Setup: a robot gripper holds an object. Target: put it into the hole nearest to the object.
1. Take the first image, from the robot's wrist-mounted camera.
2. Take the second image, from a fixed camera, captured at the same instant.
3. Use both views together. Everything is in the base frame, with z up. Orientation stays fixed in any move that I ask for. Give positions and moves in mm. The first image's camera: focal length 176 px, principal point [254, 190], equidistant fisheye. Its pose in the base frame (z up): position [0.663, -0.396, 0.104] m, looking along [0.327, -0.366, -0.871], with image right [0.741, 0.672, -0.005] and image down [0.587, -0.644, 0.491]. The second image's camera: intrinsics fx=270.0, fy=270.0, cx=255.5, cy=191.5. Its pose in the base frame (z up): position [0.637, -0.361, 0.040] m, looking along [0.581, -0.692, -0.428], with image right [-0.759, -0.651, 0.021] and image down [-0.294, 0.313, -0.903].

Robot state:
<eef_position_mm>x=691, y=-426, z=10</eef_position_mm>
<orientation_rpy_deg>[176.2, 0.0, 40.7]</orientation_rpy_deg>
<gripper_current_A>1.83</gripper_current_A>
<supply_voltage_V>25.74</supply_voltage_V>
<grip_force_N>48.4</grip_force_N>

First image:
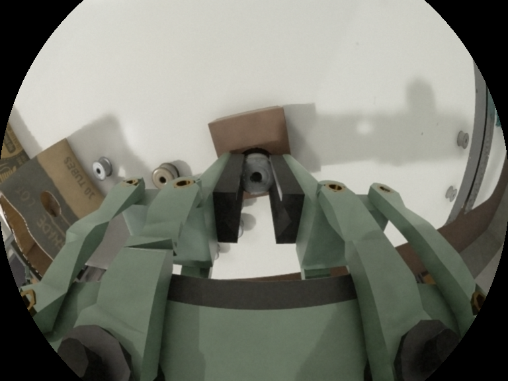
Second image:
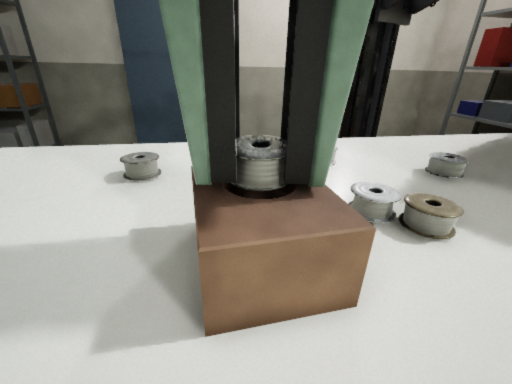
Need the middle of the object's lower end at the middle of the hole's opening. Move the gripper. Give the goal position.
x=690, y=-425, z=9
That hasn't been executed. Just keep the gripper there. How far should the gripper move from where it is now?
x=0, y=0, z=0
